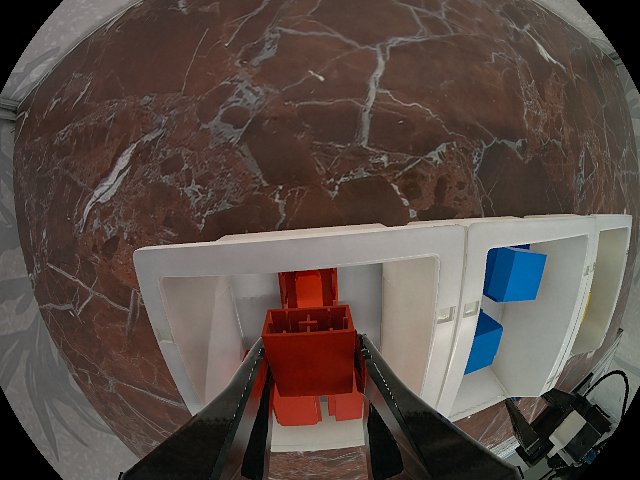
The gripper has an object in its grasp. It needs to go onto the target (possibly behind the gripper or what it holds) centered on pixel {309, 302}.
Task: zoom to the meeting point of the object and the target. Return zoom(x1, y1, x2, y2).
zoom(210, 180, 440, 410)
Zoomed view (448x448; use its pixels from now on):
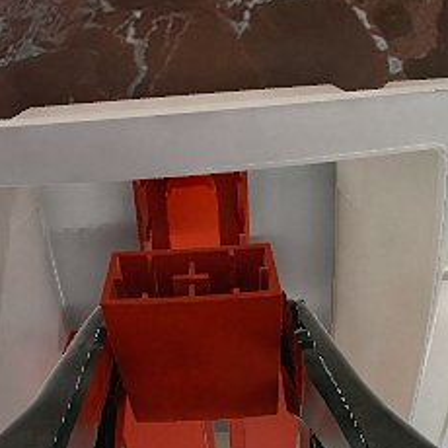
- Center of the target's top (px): (194, 239)
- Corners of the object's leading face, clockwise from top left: (111, 251), (270, 241), (269, 363), (140, 371)
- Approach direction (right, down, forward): [-0.06, -0.18, 0.98]
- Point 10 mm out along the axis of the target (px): (195, 255)
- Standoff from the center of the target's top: 0.0349 m
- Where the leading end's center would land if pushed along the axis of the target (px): (195, 247)
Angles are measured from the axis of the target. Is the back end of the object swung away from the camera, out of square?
Yes
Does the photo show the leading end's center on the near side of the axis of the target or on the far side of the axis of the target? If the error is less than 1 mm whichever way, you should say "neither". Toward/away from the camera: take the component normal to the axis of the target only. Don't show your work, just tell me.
Far side
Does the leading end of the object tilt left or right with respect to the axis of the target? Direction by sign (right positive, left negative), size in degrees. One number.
1.2
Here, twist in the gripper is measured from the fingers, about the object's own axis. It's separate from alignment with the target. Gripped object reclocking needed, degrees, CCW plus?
-1.7°
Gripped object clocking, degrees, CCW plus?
+1.7°
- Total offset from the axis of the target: 0.0027 m
